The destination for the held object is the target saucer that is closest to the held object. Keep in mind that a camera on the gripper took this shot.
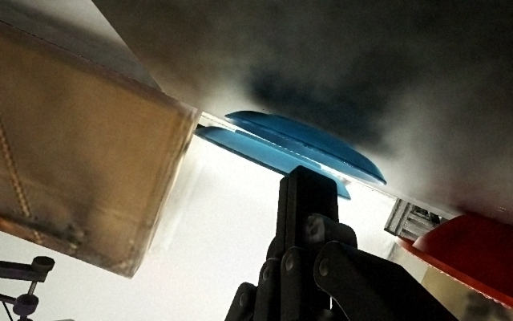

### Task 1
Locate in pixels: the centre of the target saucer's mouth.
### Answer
(302, 151)
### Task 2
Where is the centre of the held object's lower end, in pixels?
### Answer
(278, 147)
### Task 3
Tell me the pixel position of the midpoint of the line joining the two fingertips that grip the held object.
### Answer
(308, 179)
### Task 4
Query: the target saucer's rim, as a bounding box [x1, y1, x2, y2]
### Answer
[228, 118, 380, 183]
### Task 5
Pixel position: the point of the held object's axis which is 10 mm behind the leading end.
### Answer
(271, 163)
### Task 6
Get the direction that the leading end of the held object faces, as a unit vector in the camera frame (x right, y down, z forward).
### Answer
[0.39, -0.92, -0.03]
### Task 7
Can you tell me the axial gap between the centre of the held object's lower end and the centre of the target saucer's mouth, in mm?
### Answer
3 mm
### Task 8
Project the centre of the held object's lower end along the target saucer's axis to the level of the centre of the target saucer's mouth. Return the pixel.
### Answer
(280, 142)
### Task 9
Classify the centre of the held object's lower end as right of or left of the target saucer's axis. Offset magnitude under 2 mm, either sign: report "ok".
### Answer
Left
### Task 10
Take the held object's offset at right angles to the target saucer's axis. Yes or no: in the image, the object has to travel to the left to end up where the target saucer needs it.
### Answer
No
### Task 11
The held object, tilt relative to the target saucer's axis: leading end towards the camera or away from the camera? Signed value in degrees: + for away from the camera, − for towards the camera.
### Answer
-0.2
